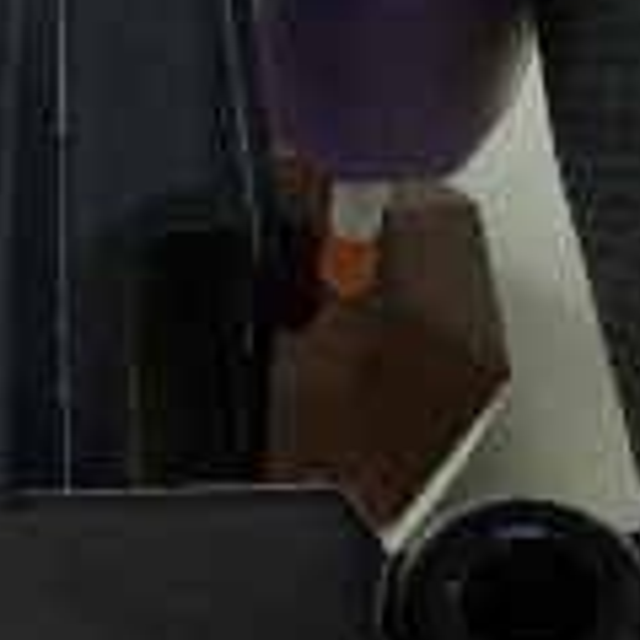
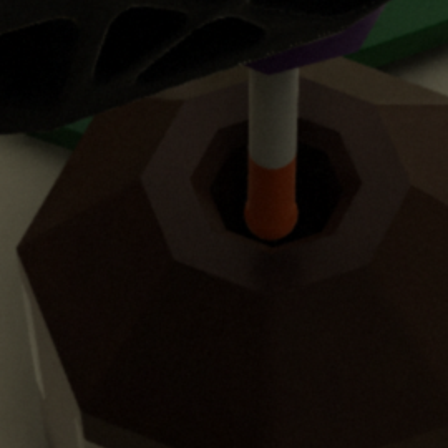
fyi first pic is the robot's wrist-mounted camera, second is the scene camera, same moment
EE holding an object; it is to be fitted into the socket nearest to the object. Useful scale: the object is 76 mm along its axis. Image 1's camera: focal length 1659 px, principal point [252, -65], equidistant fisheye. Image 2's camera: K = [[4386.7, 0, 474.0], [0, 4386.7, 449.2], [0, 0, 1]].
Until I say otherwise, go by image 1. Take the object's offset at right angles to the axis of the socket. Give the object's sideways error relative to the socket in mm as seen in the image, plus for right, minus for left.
+6.4 mm
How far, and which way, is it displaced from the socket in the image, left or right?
6.4 mm right
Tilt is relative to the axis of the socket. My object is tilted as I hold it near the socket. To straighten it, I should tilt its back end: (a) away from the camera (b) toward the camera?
b
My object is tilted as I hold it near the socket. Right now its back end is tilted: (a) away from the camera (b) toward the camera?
a
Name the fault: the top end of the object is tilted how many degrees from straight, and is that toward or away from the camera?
2.7 degrees away from the camera
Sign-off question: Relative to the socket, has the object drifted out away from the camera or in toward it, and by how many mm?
In toward the camera, 1.0 mm
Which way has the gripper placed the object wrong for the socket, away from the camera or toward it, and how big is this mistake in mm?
Toward the camera, 1.0 mm.
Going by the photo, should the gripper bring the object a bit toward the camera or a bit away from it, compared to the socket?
A bit away from the camera, 1.0 mm.
